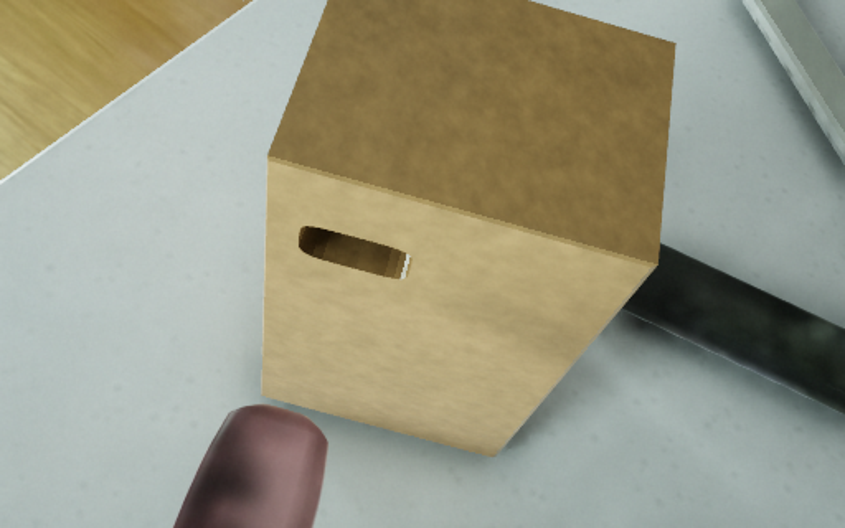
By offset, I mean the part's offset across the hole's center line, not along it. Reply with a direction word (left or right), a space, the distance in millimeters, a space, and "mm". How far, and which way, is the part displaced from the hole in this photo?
left 3.6 mm
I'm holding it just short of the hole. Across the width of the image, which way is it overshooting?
To the left.
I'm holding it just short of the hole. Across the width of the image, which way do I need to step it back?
To the right.
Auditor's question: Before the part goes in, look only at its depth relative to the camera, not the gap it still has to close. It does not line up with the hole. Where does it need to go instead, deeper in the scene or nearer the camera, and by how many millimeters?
Deeper in the scene, 5.1 mm
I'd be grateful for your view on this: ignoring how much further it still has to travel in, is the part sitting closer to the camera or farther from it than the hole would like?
closer
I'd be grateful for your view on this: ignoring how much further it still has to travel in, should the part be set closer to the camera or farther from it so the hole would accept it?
farther
